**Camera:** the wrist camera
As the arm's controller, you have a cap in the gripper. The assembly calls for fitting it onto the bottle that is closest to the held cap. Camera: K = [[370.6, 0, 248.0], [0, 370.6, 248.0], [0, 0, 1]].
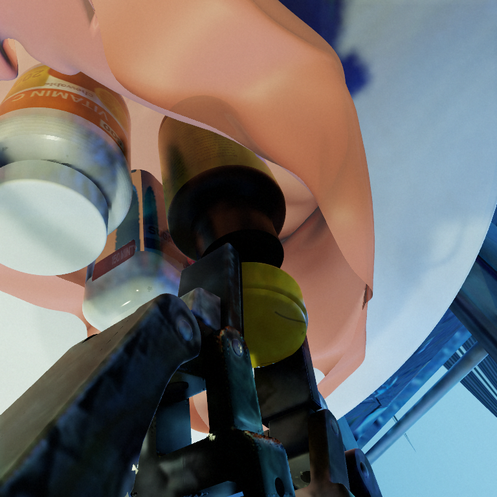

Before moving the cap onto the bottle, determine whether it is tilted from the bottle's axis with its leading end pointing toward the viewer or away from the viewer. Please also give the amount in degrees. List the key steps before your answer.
Leading end at (248, 303)
10 mm back along its center line: (249, 324)
If it were straight, that would be at (255, 325)
The difference has a component of 1.8 px toward the viewer
At about 1.68 px/mm, that's 1.8 / 1.68 = 1.1 mm
Its rear end leans asin(1.1 / 10) = 6° that way, so its leading end points away from the viewer
Answer: away, 6°

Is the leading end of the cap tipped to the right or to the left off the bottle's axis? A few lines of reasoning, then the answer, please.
Leading end at (248, 303)
10 mm back along its center line: (249, 324)
If it were straight, that would be at (255, 325)
The difference has a component of 5.4 px to the left
At about 2.88 px/mm, that's 5.4 / 2.88 = 1.9 mm
Its rear end leans asin(1.9 / 10) = 11° that way, so its leading end points to the right
Answer: right

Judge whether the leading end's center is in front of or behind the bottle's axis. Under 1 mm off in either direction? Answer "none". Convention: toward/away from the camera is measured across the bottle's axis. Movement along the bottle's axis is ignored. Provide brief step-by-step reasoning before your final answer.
Leading end at (248, 303), bottle at (242, 263)
Gap along the axis ≈ 9.1 mm
Pushed straight on, it lands at (243, 285)
Its miss has a component of 21.5 px away from the viewer
Scale that way ≈ 1.81 px/mm
Offset = 21.5 / 1.81 = 11.9 mm
Answer: behind

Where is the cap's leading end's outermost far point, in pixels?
(258, 337)

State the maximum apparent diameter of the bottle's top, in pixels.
87 px

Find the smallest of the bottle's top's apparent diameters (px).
61 px

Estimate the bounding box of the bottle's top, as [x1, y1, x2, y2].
[199, 228, 283, 293]

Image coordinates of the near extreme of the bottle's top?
(232, 231)

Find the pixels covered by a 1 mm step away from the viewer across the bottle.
1.9

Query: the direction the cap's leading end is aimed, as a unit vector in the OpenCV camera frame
[-0.03, -0.62, 0.79]

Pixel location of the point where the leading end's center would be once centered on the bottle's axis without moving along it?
(248, 281)

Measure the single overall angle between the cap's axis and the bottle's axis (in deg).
12°

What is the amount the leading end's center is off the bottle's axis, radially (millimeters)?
12.1 mm
